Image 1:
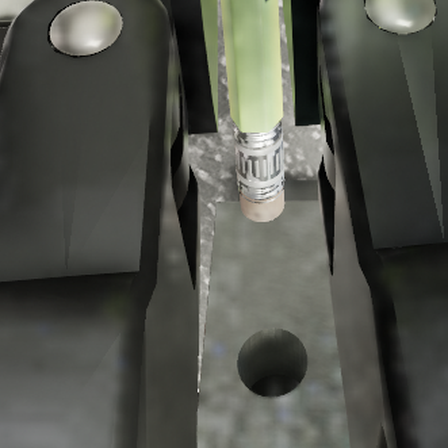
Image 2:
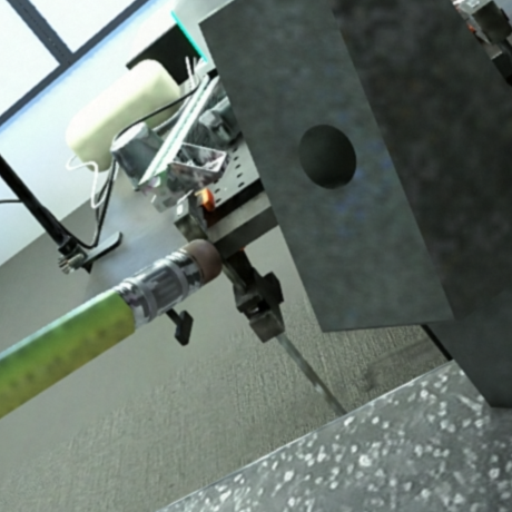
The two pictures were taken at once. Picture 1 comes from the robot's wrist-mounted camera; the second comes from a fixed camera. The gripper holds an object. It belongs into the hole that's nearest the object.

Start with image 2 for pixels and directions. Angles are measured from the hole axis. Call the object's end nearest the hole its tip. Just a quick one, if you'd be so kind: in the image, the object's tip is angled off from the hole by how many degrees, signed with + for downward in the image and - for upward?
-4°
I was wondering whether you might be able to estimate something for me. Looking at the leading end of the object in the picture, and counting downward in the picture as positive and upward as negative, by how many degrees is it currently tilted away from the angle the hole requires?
-4°
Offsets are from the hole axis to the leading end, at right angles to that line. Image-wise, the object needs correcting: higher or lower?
Higher
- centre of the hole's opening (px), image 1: x=272, y=361
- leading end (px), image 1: x=262, y=206
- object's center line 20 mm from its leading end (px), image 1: x=256, y=112
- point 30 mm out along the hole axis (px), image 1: x=264, y=261
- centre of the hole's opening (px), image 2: x=326, y=157
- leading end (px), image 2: x=207, y=257
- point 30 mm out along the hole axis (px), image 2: x=210, y=209
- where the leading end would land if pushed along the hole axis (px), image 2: x=341, y=191
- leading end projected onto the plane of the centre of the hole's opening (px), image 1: x=272, y=324
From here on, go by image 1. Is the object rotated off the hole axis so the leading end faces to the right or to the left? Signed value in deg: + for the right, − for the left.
-1
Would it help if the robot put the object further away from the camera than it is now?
No
